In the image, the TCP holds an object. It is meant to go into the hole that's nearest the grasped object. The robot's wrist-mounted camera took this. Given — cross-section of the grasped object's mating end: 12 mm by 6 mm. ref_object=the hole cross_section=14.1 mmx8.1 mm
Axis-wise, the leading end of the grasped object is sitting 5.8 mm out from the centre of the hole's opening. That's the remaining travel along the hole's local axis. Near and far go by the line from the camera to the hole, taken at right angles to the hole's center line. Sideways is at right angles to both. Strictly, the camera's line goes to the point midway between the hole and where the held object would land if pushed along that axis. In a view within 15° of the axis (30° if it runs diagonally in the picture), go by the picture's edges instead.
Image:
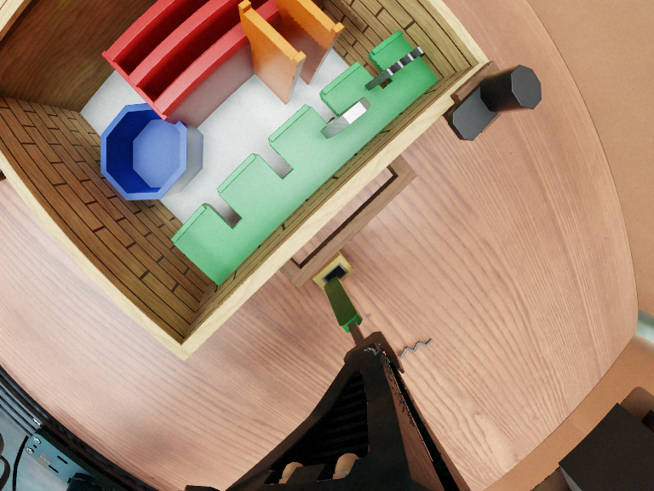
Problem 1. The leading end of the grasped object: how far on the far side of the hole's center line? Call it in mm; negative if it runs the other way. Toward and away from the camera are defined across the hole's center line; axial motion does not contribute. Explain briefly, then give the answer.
Leading end at (332, 283), hole at (335, 275)
Gap along the axis ≈ 5.8 mm
Pushed straight in, it lands at (330, 280)
Its miss has a component of 2.2 px farther from the camera
Scale that way ≈ 1.29 px/mm
Offset = 2.2 / 1.29 = 1.7 mm
So: 1.7
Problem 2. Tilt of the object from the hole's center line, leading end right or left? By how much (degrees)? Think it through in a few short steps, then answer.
Leading end at (332, 283)
50 mm back along its center line: (347, 314)
If it were straight, that would be at (348, 315)
The difference has a component of 1.1 px left
At about 1.8 px/mm, that's 1.1 / 1.8 = 0.6 mm
Its rear end leans asin(0.6 / 50) = 1° that way, so its leading end points right
So: 1 deg right
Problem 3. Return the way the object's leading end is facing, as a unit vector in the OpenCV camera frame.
[-0.16, -0.24, 0.96]
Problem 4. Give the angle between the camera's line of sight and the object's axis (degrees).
23
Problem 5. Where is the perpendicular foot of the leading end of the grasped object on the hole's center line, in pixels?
(336, 278)
